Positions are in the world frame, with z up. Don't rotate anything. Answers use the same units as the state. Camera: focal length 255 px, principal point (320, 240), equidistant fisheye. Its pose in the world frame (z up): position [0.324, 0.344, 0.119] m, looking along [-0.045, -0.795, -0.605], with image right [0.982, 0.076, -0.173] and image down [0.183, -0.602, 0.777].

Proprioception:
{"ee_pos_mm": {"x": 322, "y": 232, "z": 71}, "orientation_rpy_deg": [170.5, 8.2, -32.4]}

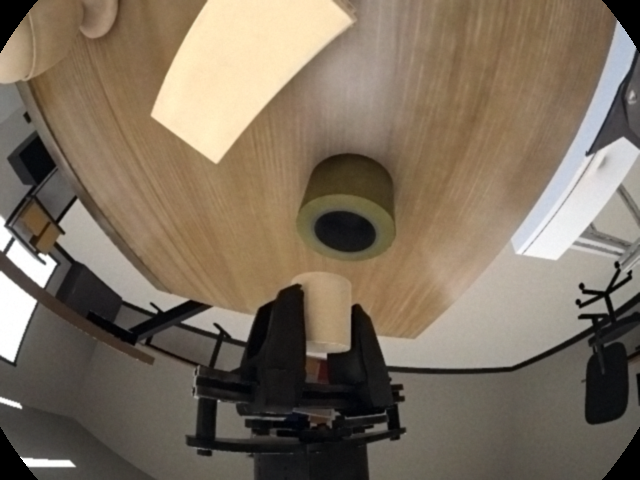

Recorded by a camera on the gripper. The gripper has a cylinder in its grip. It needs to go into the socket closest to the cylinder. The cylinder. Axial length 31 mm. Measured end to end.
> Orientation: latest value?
[170.5, 8.2, -32.4]
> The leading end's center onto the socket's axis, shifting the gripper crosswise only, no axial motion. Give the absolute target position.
{"x": 329, "y": 240, "z": 71}
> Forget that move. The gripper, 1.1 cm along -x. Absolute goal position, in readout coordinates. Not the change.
{"x": 311, "y": 232, "z": 71}
